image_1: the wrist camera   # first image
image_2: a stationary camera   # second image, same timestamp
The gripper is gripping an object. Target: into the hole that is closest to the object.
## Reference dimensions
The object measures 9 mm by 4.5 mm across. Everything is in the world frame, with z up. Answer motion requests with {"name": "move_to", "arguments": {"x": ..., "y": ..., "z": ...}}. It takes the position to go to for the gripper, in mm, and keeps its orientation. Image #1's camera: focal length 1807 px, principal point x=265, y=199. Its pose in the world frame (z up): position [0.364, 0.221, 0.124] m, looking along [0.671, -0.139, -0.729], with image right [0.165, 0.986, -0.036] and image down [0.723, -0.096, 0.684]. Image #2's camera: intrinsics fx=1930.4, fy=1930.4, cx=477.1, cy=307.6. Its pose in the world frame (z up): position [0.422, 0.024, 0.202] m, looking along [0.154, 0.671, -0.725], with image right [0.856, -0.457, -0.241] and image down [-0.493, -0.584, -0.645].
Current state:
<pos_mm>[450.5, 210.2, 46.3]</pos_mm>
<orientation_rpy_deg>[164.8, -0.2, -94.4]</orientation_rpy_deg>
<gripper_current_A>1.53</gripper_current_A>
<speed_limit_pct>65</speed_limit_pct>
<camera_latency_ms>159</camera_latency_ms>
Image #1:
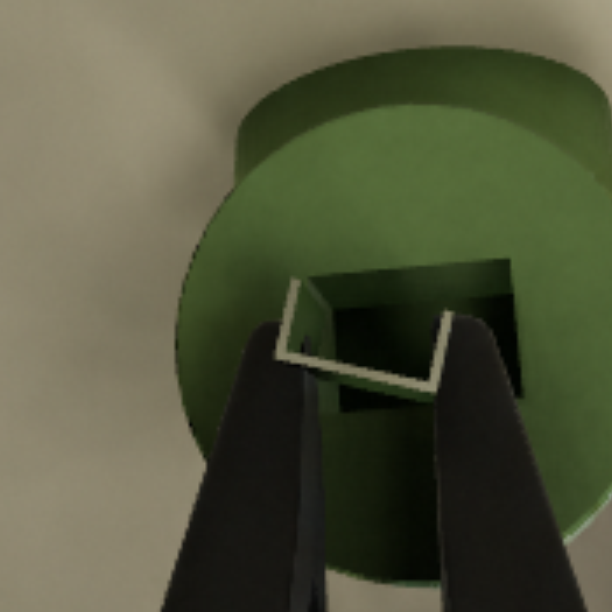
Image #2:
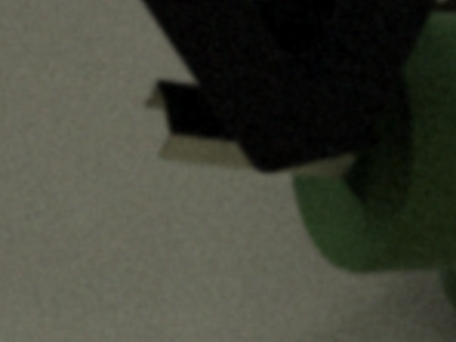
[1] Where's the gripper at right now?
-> [450.5, 210.2, 46.3]
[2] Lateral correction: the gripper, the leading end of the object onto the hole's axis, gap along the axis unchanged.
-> {"name": "move_to", "arguments": {"x": 449.6, "y": 212.6, "z": 44.9}}
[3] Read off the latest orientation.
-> [164.8, -0.2, -94.4]
